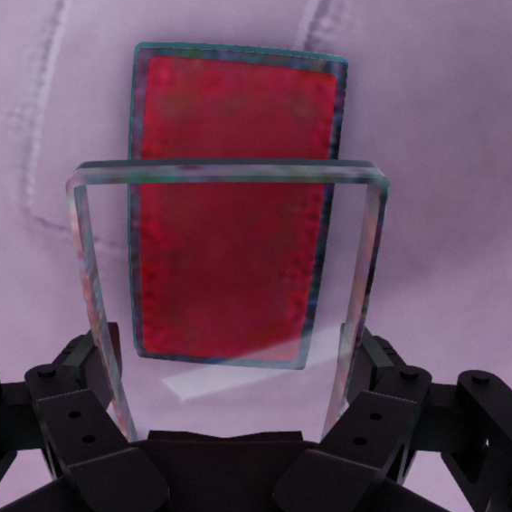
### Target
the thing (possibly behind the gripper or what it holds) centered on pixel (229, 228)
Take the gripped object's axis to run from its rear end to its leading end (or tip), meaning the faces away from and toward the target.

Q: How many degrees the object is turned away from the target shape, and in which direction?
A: 4° counterclockwise
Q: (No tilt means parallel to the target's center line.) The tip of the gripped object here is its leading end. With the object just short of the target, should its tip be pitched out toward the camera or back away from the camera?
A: Back away from the camera
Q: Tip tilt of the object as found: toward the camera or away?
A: As found, the tip is tilted 9° toward the camera.
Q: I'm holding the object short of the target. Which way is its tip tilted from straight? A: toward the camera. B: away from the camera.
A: A
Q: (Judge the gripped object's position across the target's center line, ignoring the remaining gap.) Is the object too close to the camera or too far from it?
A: Too far
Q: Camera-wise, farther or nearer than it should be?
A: Farther
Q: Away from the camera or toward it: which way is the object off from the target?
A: away
